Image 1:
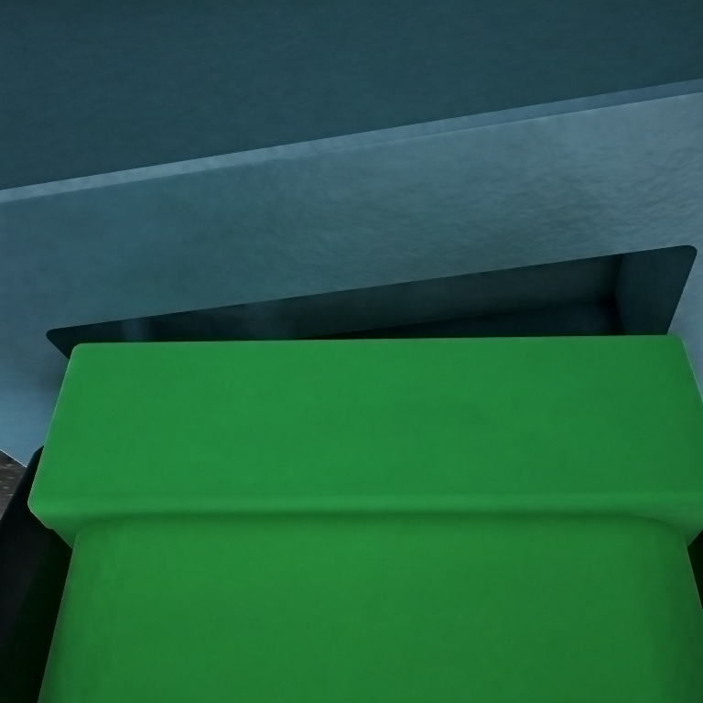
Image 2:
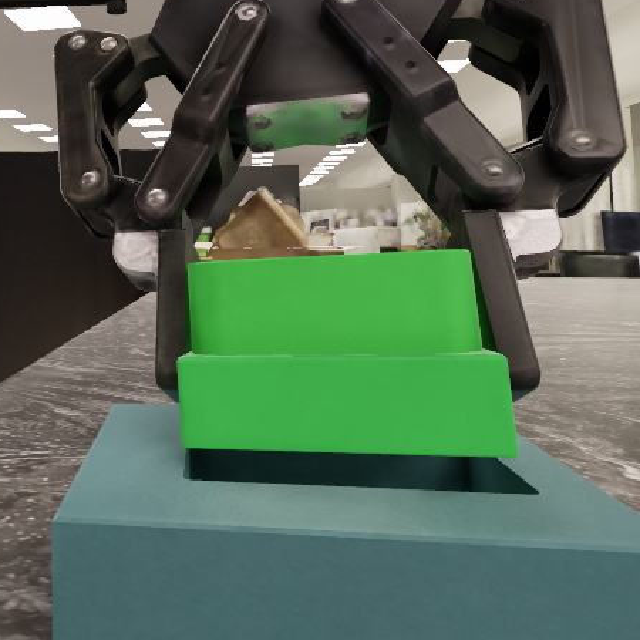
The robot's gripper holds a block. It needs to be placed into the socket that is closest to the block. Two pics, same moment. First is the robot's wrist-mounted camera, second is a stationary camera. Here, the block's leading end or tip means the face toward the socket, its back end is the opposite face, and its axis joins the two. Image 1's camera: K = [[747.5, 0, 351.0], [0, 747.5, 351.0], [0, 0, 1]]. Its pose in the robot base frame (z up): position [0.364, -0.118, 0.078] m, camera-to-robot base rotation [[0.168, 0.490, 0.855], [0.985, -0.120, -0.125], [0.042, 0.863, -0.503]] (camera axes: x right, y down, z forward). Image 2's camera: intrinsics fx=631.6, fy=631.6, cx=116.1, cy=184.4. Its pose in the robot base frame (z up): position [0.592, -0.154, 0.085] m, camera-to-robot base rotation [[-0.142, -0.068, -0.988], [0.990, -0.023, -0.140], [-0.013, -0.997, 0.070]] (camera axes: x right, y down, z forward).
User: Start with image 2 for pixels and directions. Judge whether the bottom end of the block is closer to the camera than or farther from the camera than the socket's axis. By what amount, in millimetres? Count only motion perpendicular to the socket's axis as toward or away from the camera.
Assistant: Closer, 2.0 mm
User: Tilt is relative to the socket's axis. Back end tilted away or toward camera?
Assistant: away
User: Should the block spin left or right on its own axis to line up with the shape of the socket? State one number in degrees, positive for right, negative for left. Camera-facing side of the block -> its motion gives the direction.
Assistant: 8
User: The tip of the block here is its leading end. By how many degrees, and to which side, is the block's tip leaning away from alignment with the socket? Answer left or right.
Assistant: 3 degrees, right
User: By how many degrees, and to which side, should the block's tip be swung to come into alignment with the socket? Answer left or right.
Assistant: 3 degrees, left
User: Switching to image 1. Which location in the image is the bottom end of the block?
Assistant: [375, 415]
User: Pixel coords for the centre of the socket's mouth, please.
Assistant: [376, 371]
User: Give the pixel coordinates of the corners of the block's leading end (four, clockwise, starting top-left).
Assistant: [68, 341], [687, 333], [611, 471], [147, 475]
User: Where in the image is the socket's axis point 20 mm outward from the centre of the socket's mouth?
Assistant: [387, 535]
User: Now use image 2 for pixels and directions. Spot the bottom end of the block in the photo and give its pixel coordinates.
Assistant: [335, 435]
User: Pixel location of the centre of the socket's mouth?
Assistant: [337, 455]
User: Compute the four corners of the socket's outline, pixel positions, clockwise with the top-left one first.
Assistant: [188, 425], [466, 434], [543, 495], [183, 479]
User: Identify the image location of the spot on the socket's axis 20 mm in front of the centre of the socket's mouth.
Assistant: [334, 363]
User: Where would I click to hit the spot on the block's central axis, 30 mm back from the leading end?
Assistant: [322, 296]
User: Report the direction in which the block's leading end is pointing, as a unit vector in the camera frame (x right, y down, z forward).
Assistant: [0.04, 0.98, -0.17]
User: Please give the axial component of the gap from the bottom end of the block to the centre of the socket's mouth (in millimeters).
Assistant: 4.9 mm
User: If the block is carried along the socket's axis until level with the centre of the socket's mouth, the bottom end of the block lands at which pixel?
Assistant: [336, 458]
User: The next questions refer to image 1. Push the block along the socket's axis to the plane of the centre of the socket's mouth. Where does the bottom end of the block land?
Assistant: [372, 379]
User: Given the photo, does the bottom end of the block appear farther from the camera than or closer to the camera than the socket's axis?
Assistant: Farther
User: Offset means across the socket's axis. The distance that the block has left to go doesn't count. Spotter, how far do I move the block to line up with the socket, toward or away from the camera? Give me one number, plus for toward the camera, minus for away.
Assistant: +2.0 mm
